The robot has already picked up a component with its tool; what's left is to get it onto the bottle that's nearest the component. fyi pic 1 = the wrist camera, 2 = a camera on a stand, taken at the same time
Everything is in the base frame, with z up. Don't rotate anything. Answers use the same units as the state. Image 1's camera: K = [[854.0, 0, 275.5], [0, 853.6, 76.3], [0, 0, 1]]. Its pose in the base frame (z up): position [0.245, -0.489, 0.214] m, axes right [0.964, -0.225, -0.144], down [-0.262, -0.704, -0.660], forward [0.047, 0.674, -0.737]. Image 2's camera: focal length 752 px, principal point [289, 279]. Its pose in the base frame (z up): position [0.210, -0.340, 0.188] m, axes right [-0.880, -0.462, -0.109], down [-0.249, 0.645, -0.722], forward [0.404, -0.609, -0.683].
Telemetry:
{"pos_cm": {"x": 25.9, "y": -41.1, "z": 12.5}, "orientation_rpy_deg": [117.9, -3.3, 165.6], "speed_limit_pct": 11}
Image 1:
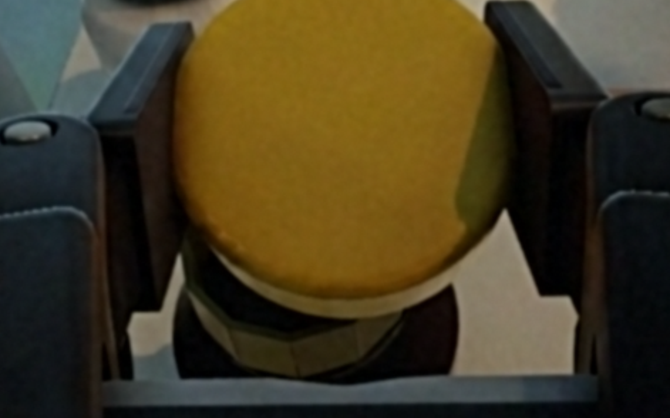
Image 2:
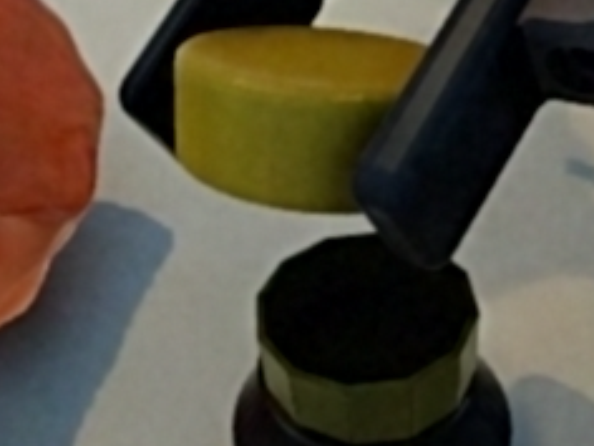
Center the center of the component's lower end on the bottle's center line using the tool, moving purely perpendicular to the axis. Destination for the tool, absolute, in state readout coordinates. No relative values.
{"x": 25.0, "y": -40.6, "z": 12.5}
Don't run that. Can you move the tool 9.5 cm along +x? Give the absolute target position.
{"x": 35.4, "y": -41.1, "z": 12.5}
